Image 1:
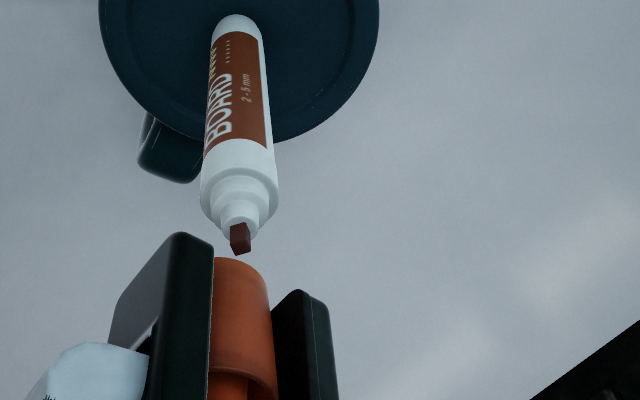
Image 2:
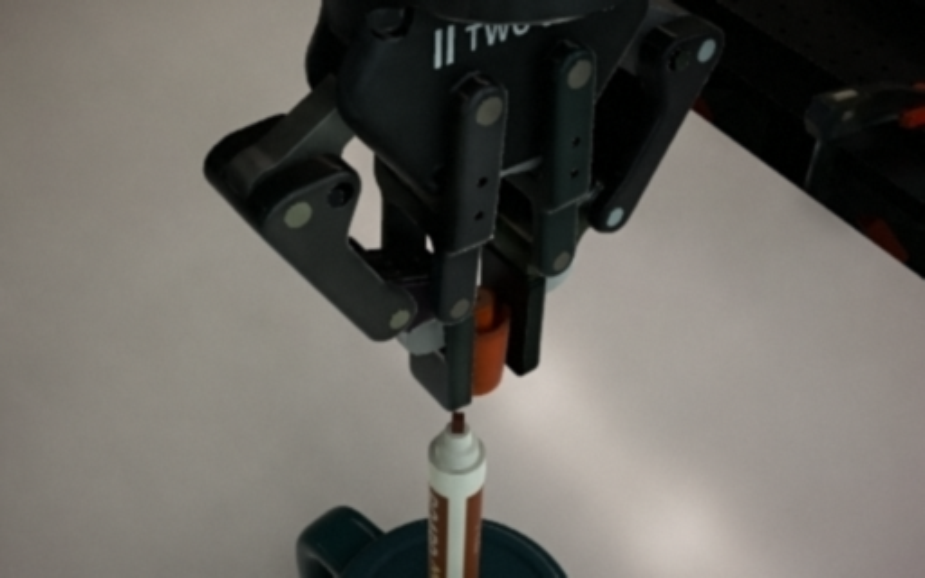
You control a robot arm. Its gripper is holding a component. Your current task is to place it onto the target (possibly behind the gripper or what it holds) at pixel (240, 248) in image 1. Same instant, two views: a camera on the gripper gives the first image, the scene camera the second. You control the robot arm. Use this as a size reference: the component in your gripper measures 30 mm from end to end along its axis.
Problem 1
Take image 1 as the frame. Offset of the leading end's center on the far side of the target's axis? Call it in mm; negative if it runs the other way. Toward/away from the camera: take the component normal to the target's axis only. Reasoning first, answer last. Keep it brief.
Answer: Image 1: leading end at [217, 294], target at [240, 248]
Image 2: leading end at [471, 373], target at [458, 416]
Let g be the gap along the axis, d the offset away from image 1's camera, and s the offset to the right in image 1
s ≈ -4.3 mm
In image 1 it looks 8.2 mm out along the axis: 0.64 g + 0.77 d + 0.02 s = 8.2
In image 2 it looks 3.4 mm across the axis (right is positive): -0.94 d - 0.33 s = 3.4
Solving: g = 15.5 mm, d = -2.1 mm
Final answer: -2.1

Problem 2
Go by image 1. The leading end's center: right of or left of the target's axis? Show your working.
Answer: Leading end at [217, 294], target at [240, 248]
Gap along the axis ≈ 15.4 mm
Pushed straight on, it lands at [219, 240]
Its miss has a component of 21.3 px left
Scale that way ≈ 4.98 px/mm
Offset = 21.3 / 4.98 = 4.3 mm
Final answer: left
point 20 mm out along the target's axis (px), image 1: [241, 319]
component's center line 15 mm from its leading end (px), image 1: [216, 356]
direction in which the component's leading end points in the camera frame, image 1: [-0.11, -0.57, 0.81]
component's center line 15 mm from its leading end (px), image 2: [473, 337]
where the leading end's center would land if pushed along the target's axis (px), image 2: [469, 407]
